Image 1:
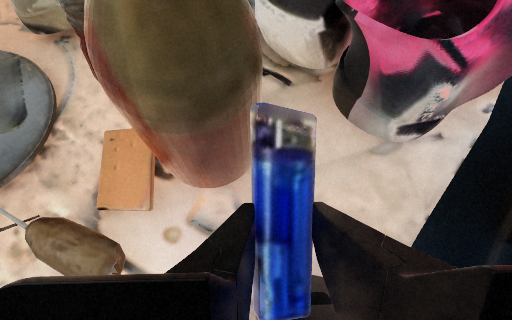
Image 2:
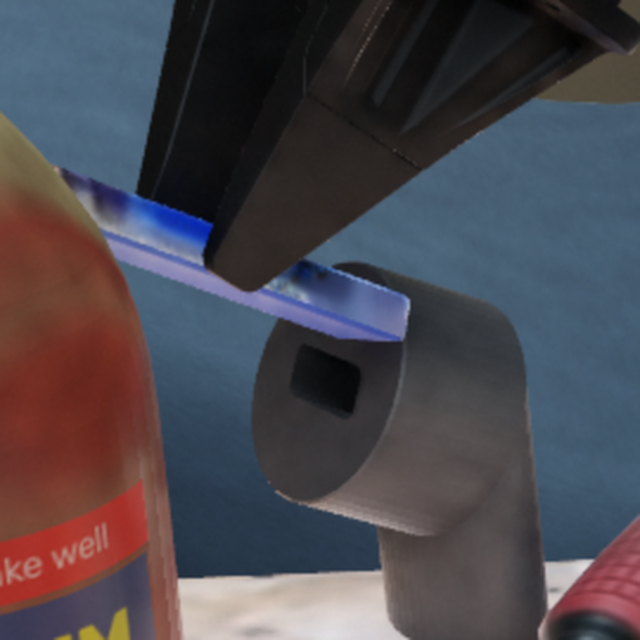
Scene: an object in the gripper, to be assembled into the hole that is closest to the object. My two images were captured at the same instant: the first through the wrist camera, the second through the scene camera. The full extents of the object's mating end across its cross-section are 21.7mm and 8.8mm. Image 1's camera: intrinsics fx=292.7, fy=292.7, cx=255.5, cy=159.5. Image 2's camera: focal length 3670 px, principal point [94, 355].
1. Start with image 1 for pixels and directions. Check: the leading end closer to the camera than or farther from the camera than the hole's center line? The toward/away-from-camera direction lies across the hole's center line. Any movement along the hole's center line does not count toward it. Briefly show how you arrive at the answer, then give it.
Image 1: leading end at [281, 315], hole at [305, 298]
Image 2: leading end at [377, 319], hole at [324, 381]
Let g be the gap along the axis, d the offset away from image 1's camera, and s the offset to the right in image 1
s ≈ -9.9 mm
In image 1 it looks -6.7 mm out along the axis: 0.85 g + 0.52 d + 0.02 s = -6.7
In image 2 it looks -13.2 mm across the axis (down is positive): 0.97 d - 0.23 s = -13.2
Solving: g = 2.1 mm, d = -16.0 mm
Answer: closer

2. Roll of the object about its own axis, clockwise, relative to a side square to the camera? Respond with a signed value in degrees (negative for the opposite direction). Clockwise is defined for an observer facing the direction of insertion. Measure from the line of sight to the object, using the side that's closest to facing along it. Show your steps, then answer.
Across its leading end, its midline runs from [255, 319] to [306, 311]
Square to the camera, that would run from [255, 313] to [308, 316]
So it's rolled about 18° counterclockwise
Answer: -18

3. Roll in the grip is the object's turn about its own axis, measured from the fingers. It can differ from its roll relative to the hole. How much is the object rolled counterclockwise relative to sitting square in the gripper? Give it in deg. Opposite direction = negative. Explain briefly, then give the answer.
Across its leading end, its midline runs from [255, 319] to [306, 311]
Square in the fingers, that would run from [255, 315] to [308, 314]
So it's rolled about 11° counterclockwise
Answer: 11

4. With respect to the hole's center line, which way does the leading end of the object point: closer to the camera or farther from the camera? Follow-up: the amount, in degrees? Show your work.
Leading end at [281, 315]
50 mm back along its center line: [282, 192]
If it were straight, that would be at [281, 190]
The difference has a component of 1.2 px closer to the camera
At about 0.59 px/mm, that's 1.2 / 0.59 = 2.0 mm
Its tail end leans asin(2.0 / 50) = 2° that way, so its leading end points farther from the camera
Answer: farther, 2 degrees

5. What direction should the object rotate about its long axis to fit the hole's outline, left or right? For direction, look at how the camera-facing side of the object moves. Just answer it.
left

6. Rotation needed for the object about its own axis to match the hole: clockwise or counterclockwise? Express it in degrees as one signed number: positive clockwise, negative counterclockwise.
11

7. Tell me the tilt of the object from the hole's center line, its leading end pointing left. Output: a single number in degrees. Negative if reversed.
1

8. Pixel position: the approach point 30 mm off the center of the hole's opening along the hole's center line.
[306, 233]

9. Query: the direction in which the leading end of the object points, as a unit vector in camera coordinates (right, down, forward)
[0.01, 0.99, 0.15]

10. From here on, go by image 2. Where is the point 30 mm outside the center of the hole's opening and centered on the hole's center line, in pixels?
[190, 342]

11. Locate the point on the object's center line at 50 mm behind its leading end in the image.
[151, 236]

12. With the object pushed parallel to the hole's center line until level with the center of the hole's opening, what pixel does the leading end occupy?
[387, 321]
